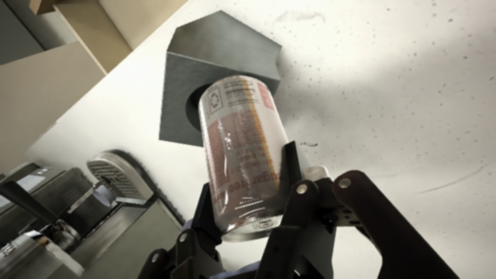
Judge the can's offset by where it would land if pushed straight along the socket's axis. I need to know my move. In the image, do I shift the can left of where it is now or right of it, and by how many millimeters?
Left of it, 11.7 mm
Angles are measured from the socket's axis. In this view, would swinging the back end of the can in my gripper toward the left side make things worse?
No
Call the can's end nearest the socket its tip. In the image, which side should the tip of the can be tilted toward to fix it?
Right
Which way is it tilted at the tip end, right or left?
left
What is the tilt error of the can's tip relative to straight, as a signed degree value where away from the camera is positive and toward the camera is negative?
-14°
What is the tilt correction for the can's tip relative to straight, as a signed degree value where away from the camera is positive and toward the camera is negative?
+14°
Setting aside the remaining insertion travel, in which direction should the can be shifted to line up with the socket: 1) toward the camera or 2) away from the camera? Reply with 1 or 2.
2
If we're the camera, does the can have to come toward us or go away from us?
away from us
